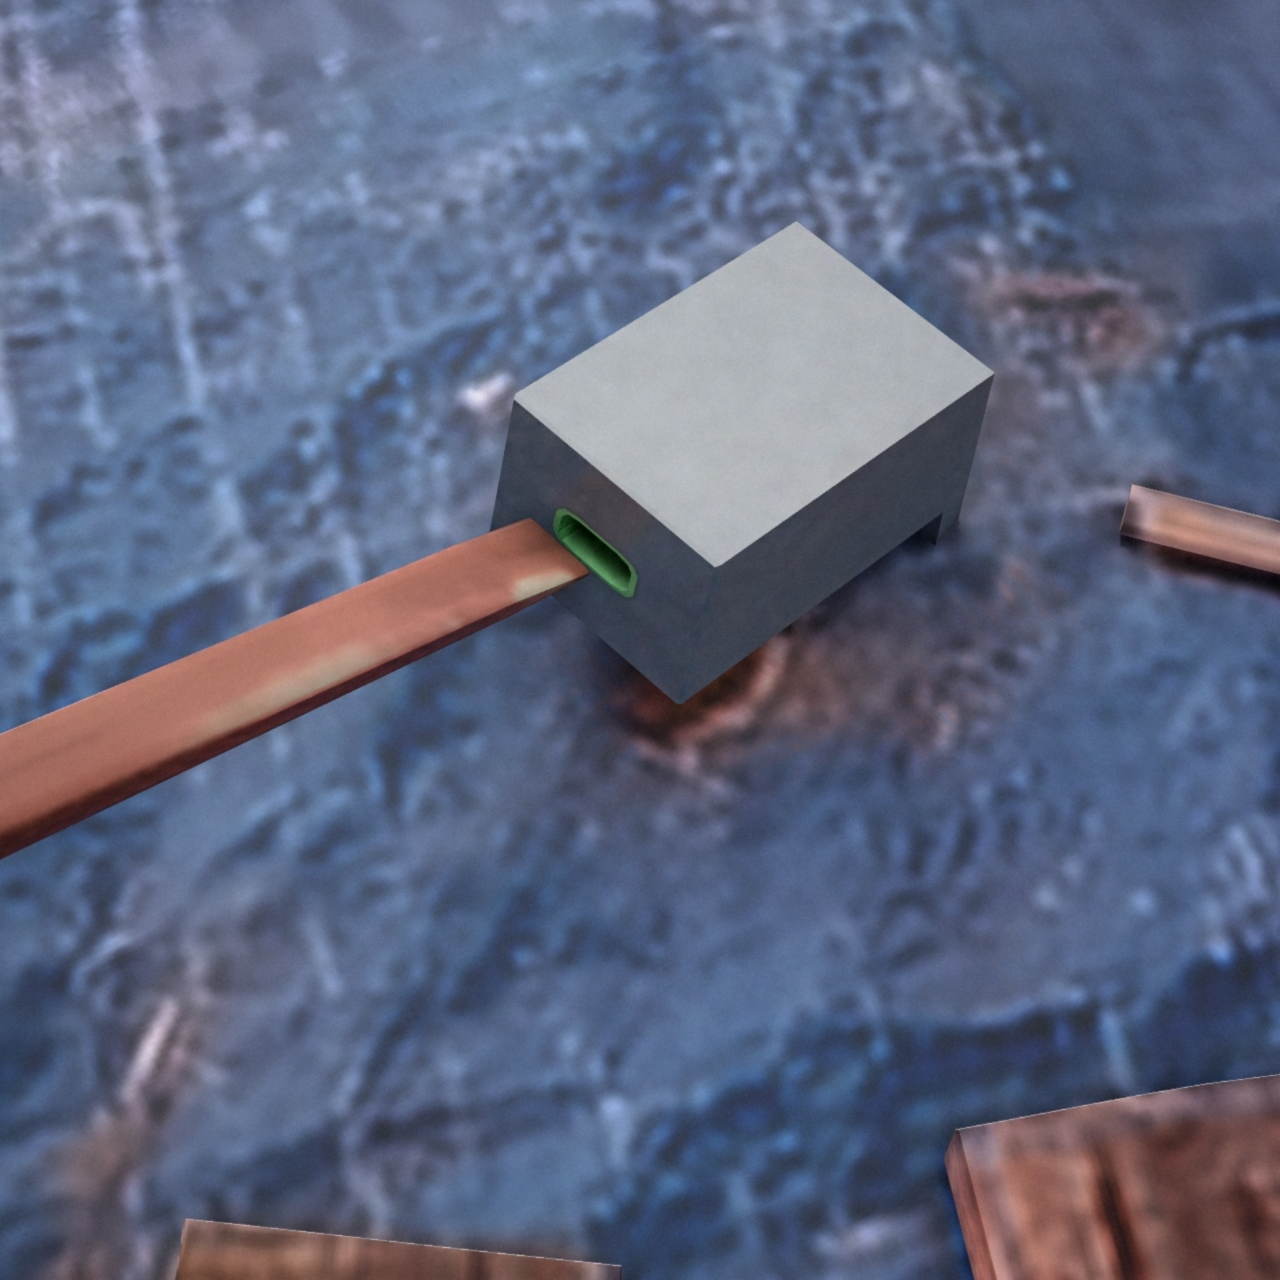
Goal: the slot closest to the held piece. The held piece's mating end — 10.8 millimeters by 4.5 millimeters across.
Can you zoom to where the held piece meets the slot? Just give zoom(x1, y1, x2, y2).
zoom(360, 450, 770, 860)
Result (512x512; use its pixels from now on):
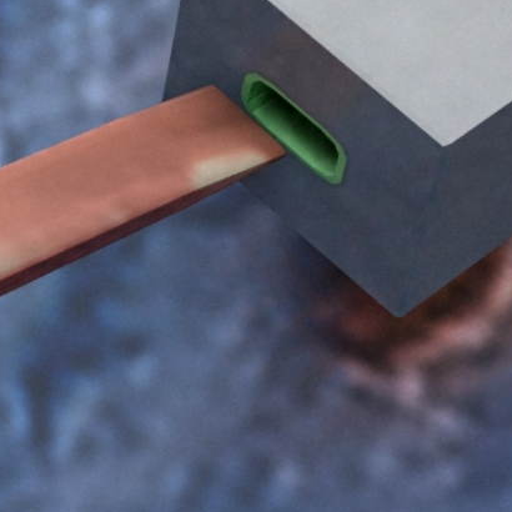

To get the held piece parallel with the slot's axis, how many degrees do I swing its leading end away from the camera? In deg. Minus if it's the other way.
-12.5

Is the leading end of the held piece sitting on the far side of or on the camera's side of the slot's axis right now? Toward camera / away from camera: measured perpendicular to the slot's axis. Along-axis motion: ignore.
far side

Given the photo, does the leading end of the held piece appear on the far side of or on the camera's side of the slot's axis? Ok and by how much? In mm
far side, 2.0 mm

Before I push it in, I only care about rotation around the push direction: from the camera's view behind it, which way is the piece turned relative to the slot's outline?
Clockwise

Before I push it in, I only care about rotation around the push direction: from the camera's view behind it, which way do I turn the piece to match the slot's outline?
Counterclockwise

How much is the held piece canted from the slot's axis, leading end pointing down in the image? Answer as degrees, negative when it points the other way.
6.9

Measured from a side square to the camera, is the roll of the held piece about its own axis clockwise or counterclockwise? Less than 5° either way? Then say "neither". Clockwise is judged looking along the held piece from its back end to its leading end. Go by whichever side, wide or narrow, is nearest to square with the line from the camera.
counterclockwise

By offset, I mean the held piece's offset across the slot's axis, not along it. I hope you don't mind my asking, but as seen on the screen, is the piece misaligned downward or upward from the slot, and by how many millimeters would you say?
Upward, 2.9 mm

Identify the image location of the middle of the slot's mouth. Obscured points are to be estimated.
x=292, y=127

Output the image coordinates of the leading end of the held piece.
x=248, y=120

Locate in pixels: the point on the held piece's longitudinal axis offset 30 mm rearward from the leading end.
x=27, y=217

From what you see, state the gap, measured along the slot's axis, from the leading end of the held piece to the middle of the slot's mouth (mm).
2.4 mm

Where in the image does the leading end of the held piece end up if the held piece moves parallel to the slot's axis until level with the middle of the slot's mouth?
x=266, y=108

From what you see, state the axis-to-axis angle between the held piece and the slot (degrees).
14.3°
